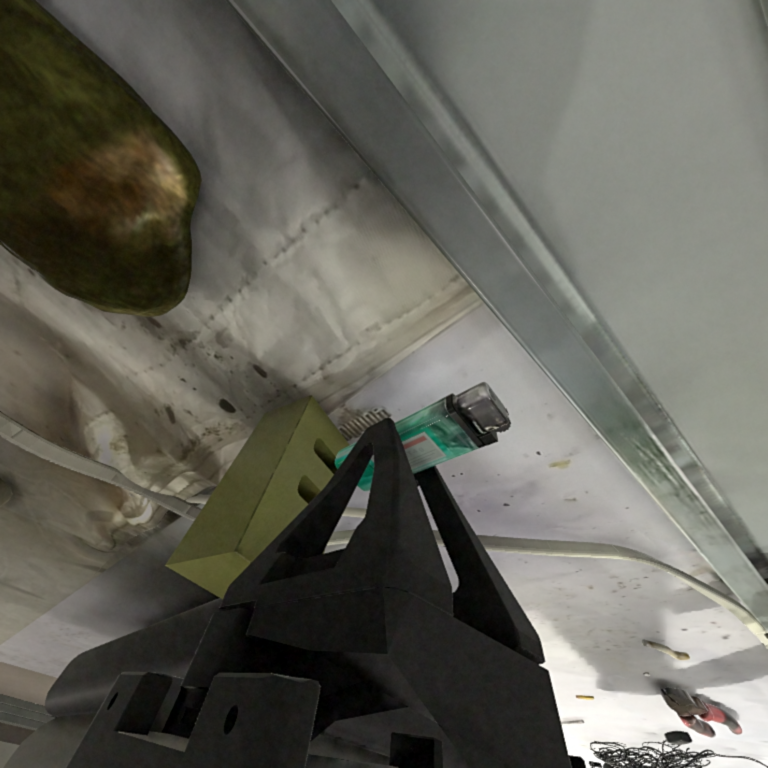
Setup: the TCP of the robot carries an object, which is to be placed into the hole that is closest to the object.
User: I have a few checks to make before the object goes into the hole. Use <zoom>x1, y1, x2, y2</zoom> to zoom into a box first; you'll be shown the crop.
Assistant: <zoom>230, 340, 540, 650</zoom>
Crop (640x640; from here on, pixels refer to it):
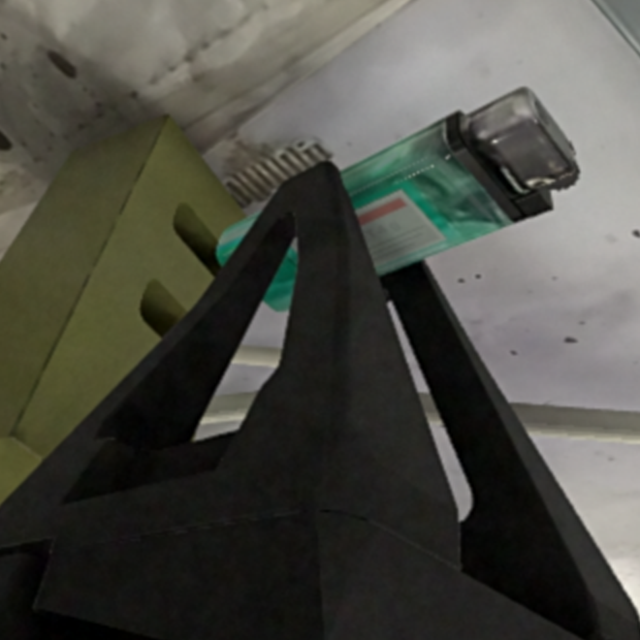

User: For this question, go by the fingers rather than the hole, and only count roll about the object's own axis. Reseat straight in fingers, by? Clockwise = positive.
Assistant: -6.0°

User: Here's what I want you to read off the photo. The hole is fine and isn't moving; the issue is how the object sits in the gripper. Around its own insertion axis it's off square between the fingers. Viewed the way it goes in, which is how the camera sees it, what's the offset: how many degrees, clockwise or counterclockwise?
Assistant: 6.0 degrees clockwise

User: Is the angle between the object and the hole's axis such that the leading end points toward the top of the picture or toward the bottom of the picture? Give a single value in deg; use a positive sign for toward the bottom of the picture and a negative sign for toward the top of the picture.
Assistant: 6.2

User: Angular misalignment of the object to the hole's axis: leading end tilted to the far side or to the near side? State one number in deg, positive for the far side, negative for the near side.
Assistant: 12.3

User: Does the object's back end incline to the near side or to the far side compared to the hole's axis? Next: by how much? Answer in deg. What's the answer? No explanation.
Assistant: near side, 12.3 degrees

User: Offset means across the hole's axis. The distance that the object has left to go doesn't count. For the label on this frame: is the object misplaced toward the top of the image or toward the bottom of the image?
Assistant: Top

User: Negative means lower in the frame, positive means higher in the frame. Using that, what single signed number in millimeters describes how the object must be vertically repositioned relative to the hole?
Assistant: -7.3 mm

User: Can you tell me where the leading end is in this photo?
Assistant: (252, 271)

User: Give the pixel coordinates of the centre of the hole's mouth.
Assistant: (174, 323)

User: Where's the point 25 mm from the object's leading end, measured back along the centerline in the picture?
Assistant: (331, 236)

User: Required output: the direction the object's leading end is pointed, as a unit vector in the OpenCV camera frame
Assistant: [-0.75, 0.45, 0.48]

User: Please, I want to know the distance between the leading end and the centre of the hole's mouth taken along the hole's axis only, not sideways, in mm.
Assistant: 26.0 mm

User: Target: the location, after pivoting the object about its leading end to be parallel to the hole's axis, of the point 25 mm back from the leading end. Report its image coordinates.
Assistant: (345, 246)

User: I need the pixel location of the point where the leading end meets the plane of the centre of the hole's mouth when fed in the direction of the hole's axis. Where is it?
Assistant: (166, 295)

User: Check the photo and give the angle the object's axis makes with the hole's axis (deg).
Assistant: 13.8 degrees
